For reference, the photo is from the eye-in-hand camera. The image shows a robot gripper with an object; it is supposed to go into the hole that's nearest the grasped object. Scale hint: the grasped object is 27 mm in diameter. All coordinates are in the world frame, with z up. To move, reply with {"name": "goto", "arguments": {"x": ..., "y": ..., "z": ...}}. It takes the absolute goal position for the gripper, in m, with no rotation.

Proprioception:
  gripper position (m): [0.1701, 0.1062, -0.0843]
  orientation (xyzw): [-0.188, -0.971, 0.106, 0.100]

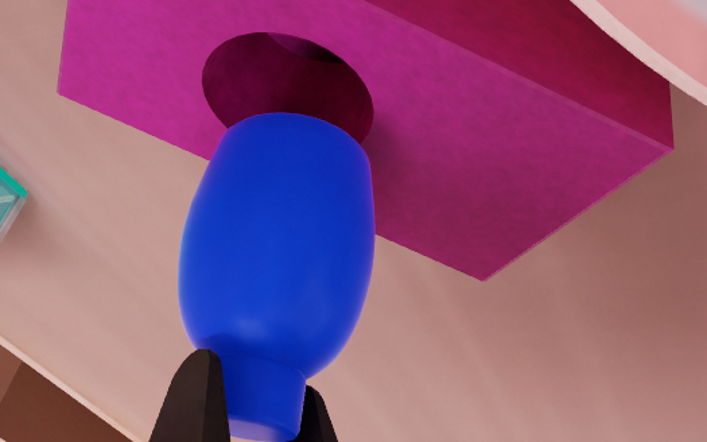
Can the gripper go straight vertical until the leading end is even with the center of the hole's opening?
{"name": "goto", "arguments": {"x": 0.1701, "y": 0.1062, "z": -0.0921}}

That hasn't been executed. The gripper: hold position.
{"name": "goto", "arguments": {"x": 0.1701, "y": 0.1062, "z": -0.0843}}
